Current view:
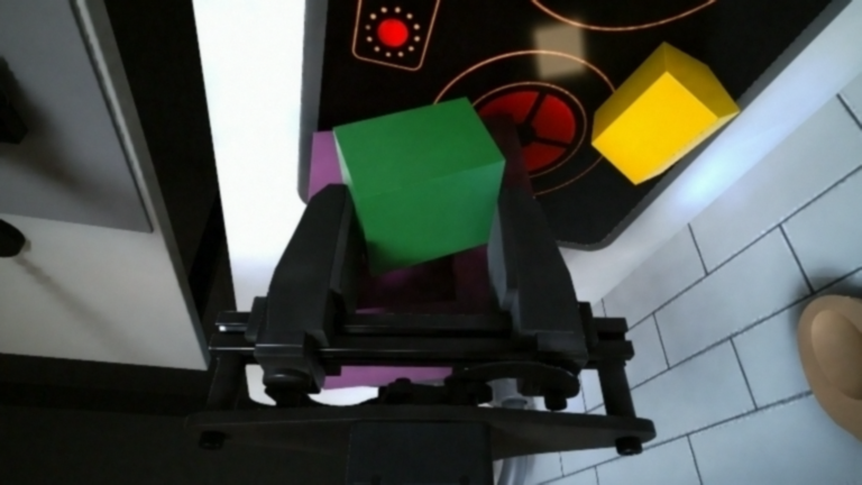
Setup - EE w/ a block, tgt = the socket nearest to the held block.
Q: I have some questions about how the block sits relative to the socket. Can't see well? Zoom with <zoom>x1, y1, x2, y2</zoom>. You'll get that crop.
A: <zoom>270, 40, 590, 360</zoom>
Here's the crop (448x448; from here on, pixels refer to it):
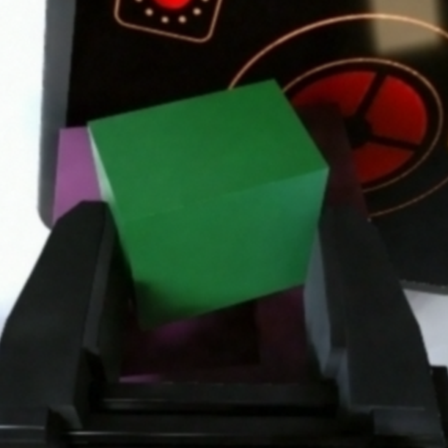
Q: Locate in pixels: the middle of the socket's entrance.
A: [176, 319]
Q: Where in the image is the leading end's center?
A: [206, 261]
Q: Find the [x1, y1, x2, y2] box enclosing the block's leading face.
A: [110, 200, 306, 332]
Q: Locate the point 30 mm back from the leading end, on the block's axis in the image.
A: [205, 169]
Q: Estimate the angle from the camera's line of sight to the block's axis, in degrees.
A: 36.3°
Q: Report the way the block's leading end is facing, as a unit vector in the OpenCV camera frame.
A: [-0.02, 0.57, 0.82]
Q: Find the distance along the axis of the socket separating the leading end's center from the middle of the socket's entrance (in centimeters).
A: 2.49 cm
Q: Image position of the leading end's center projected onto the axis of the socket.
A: [164, 262]
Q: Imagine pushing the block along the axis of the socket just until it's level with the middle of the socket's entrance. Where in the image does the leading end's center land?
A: [213, 319]
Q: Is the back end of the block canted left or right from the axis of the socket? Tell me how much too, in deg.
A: Right, 3.8°
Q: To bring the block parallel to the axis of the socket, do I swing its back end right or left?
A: Left
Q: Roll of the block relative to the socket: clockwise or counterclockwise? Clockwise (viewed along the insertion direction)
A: Counterclockwise
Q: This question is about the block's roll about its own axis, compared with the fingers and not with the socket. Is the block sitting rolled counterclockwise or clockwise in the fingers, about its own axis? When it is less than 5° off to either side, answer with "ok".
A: Counterclockwise
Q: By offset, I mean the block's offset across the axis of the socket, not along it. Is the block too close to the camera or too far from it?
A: Too close
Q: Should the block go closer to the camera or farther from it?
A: Farther
